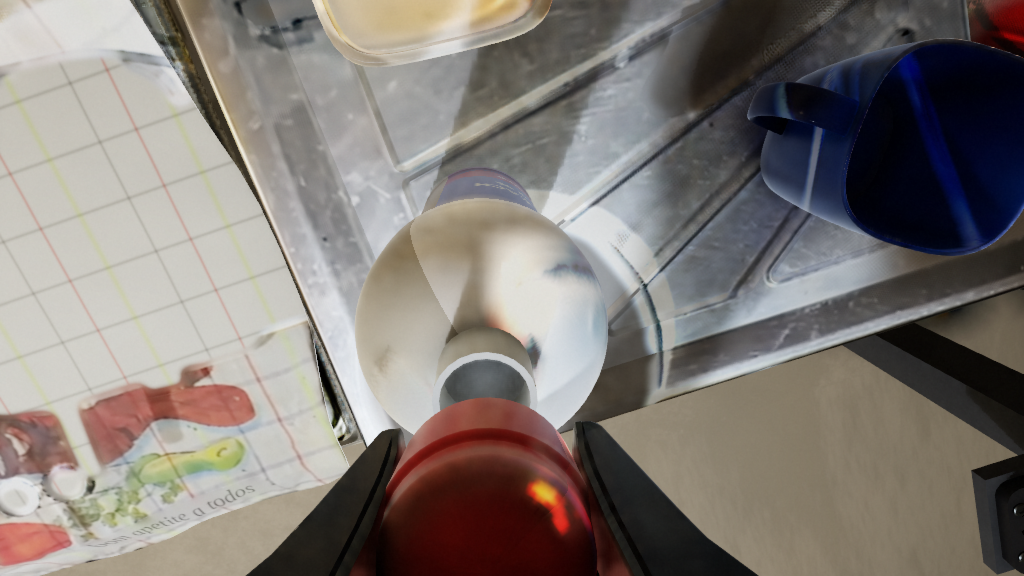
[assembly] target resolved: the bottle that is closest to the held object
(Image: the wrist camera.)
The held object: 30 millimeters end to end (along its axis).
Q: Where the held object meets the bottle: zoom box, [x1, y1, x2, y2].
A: [270, 136, 710, 576]
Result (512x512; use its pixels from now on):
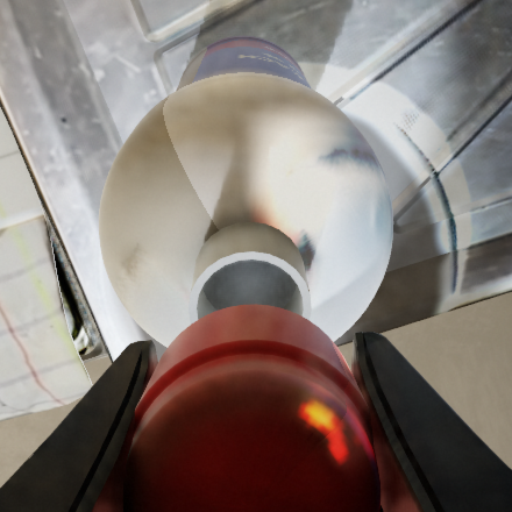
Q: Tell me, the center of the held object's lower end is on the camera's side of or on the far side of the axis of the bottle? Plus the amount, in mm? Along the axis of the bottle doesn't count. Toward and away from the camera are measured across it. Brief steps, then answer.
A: Leading end at [252, 403], bottle at [250, 309]
Gap along the axis ≈ 32.7 mm
Pushed straight on, it lands at [250, 300]
Its miss has a component of 8.9 px towards the camera
Scale that way ≈ 5.02 px/mm
Offset = 8.9 / 5.02 = 1.8 mm
Final answer: 1.8 mm to the camera's side
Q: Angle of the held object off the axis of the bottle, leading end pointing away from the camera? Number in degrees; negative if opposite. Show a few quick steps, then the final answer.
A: If it were straight, the held object would be seen about 33° from end-on
It's seen about 18° from end-on
Its back end leans 33 - 18 = 15° towards the camera, so its leading end points away from the camera
Final answer: 15
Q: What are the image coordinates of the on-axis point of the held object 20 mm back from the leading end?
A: [252, 464]
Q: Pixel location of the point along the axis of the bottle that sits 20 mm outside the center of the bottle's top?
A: [251, 366]
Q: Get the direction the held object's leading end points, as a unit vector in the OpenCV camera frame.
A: [-0.04, -0.01, 1.00]
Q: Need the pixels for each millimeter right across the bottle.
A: 5.5
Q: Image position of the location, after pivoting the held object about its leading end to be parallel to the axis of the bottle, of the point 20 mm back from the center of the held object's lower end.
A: [255, 508]
